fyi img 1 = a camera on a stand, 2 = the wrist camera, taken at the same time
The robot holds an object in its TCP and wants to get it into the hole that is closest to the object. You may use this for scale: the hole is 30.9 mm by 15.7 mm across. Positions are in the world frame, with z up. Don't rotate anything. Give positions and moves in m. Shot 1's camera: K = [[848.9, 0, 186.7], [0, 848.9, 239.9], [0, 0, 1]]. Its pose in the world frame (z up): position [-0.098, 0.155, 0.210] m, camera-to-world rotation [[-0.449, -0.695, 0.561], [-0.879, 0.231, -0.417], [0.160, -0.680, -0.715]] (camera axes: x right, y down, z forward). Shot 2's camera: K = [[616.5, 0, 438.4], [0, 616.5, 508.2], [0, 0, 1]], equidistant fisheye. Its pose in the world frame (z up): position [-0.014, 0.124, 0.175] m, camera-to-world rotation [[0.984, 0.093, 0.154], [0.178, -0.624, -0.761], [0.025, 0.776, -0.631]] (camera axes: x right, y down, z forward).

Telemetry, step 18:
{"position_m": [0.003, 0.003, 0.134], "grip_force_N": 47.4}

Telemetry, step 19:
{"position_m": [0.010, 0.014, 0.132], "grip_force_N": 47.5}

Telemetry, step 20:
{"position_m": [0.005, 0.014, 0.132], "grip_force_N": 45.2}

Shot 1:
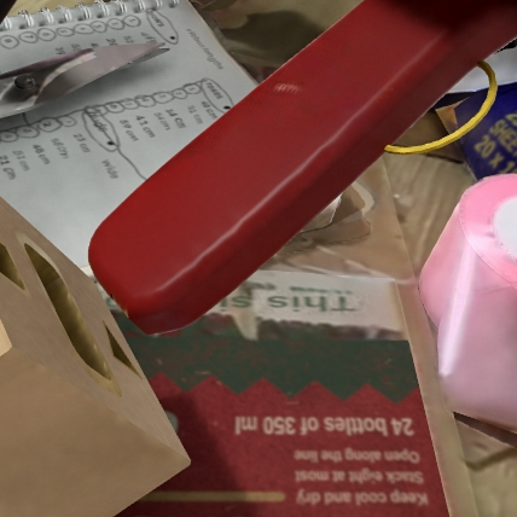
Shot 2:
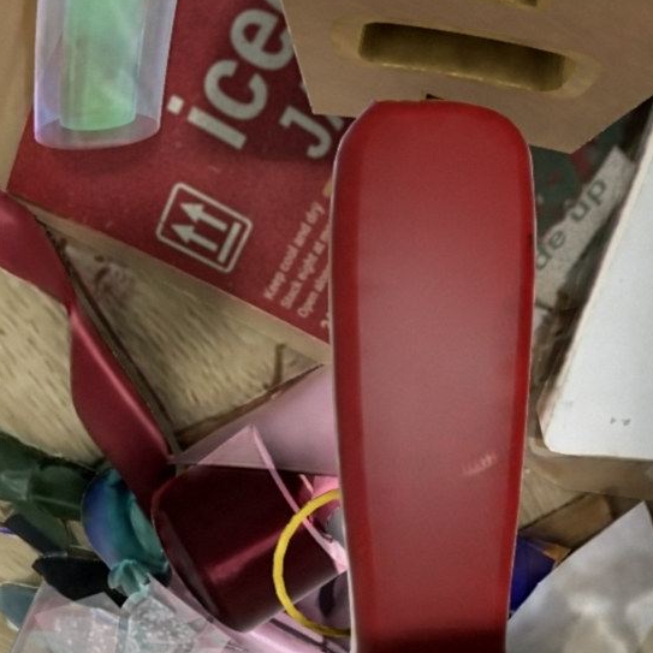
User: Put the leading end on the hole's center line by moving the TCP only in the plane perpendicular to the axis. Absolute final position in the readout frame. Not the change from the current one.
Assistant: [0.008, 0.015, 0.133]

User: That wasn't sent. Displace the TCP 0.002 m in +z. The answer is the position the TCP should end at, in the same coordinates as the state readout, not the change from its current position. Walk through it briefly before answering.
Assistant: Now at [0.005, 0.014, 0.132]
Move by [0.000, 0.000, 0.002]
x: 0.005 + 0.000 = 0.005
y: 0.014 + 0.000 = 0.014
z: 0.132 + 0.002 = 0.134
Final answer: [0.005, 0.014, 0.134]
